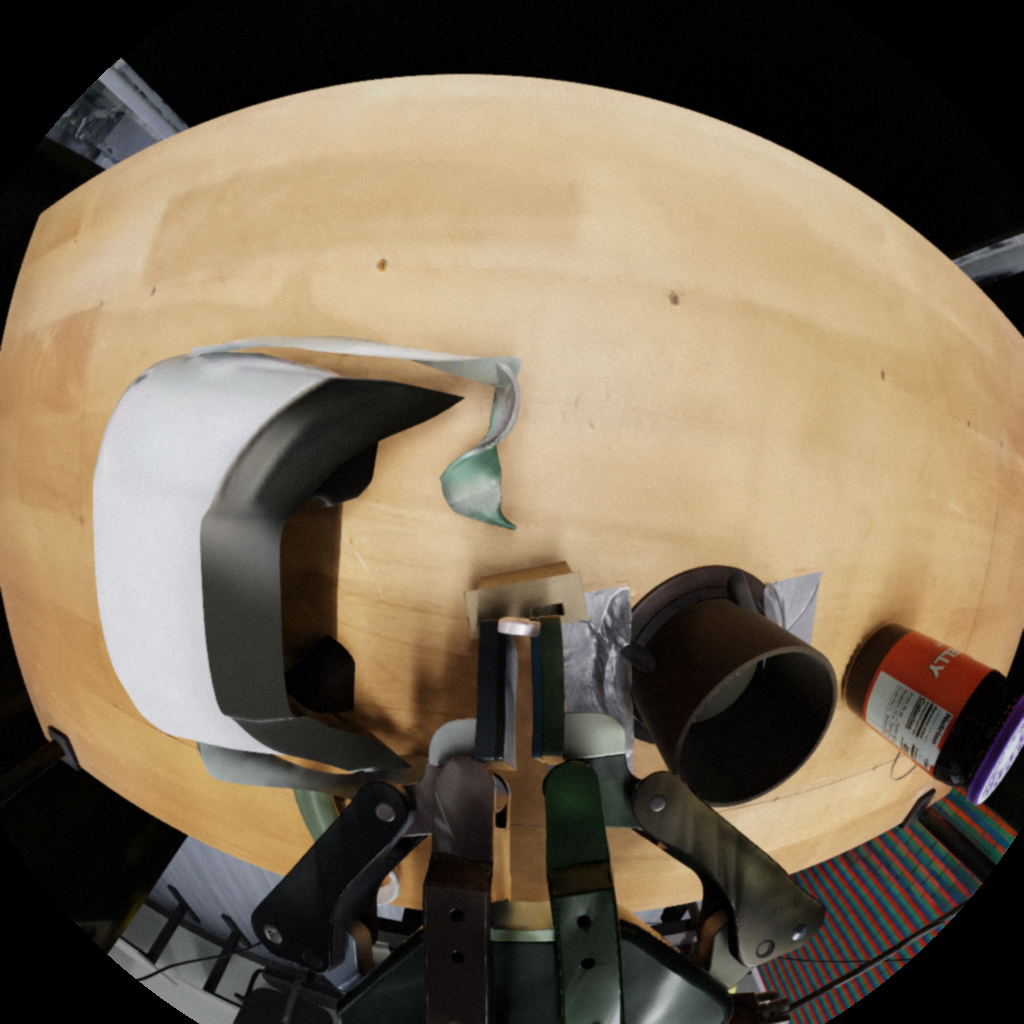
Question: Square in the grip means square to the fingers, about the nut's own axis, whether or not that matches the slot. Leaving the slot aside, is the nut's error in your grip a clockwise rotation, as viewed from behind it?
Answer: Yes

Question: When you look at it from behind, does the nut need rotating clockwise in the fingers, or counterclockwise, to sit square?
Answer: counterclockwise

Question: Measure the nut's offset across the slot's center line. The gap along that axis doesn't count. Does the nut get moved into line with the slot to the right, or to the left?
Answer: right

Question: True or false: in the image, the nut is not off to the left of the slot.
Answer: False

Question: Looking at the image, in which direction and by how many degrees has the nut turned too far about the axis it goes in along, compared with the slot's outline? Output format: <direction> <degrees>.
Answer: clockwise 16.2

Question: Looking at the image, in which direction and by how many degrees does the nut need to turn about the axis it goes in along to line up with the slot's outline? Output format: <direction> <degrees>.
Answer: counterclockwise 16.2

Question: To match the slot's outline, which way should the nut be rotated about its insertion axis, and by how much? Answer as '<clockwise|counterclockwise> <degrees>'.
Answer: counterclockwise 16.2

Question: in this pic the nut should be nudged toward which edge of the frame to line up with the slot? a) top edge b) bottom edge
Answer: a

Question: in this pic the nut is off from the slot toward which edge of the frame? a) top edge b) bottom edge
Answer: b
